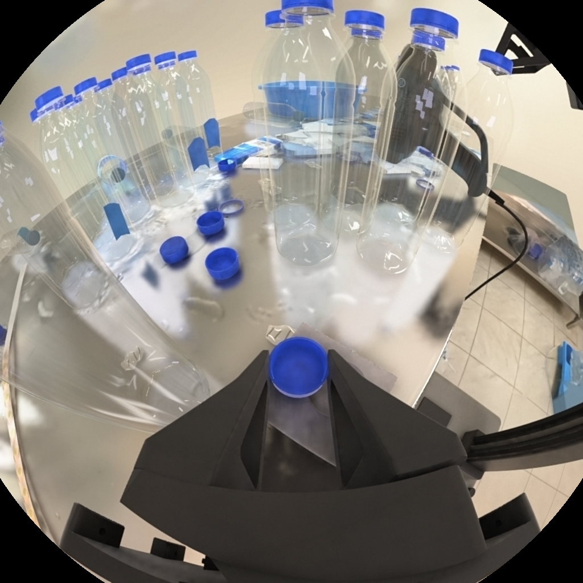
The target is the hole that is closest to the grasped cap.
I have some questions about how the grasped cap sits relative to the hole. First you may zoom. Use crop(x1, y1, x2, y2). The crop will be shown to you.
crop(210, 280, 440, 510)
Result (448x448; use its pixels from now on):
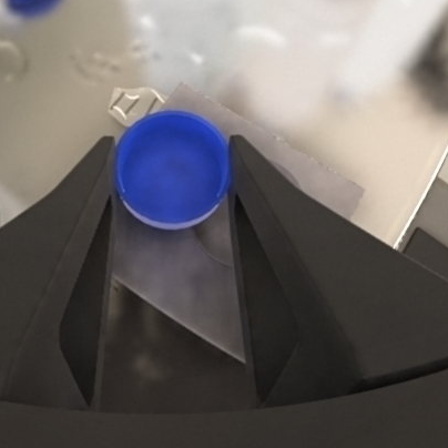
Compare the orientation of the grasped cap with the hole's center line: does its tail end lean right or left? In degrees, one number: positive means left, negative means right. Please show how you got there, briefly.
Bottom at [171, 176]
10 mm back along its center line: [172, 166]
If it were straight, that would be at [171, 165]
The difference has a component of 1.0 px right
At about 4.04 px/mm, that's 1.0 / 4.04 = 0.2 mm
Its tail end leans asin(0.2 / 10) = 1° that way, so its bottom points left
So: -1
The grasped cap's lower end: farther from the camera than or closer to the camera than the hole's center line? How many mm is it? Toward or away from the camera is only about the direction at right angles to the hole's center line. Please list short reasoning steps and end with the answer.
Bottom at [171, 176], hole at [249, 210]
Gap along the axis ≈ 3.0 mm
Pushed straight in, it lands at [171, 180]
Its miss has a component of 9.8 px farther from the camera
Scale that way ≈ 3.53 px/mm
Offset = 9.8 / 3.53 = 2.8 mm
So: 2.8 mm farther
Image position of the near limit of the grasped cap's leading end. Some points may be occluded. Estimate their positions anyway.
[154, 227]
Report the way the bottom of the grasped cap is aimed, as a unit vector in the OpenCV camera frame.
[0.01, 0.57, 0.82]
